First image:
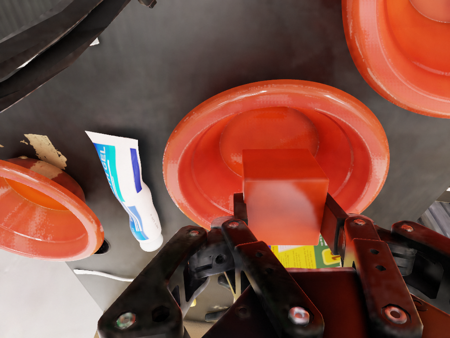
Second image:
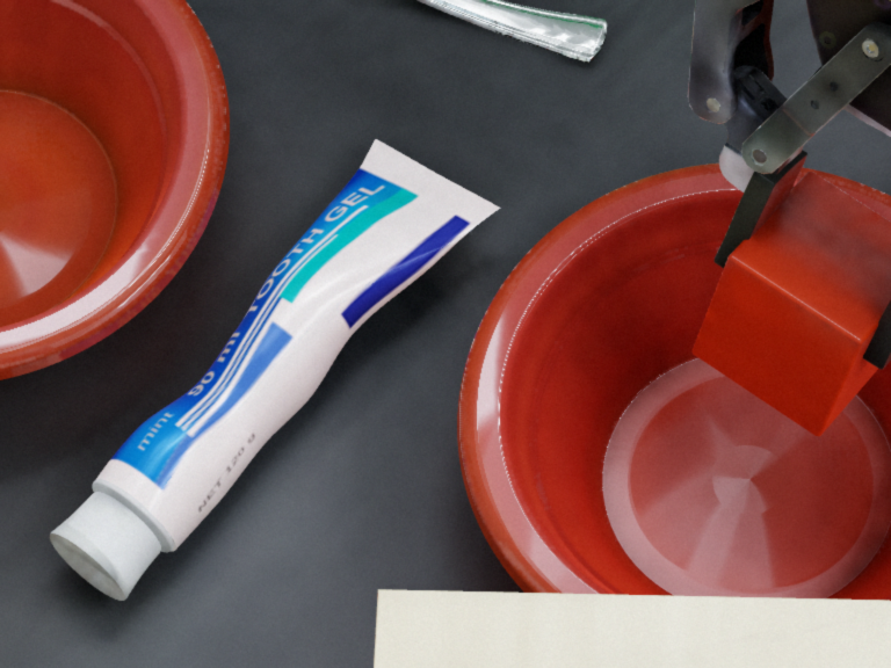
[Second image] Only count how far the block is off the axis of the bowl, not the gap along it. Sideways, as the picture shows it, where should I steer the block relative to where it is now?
Further left
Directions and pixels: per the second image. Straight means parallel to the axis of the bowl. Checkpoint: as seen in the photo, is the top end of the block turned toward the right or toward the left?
right
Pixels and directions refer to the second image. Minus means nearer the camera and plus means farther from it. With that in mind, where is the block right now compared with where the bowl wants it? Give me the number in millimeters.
+17 mm
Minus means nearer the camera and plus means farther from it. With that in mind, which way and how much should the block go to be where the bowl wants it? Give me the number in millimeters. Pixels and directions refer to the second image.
-17 mm
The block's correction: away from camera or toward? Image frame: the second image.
Toward the camera.
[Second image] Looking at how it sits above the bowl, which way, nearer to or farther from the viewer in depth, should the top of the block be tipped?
Toward the viewer
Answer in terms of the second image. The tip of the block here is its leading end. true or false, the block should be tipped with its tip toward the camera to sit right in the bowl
false
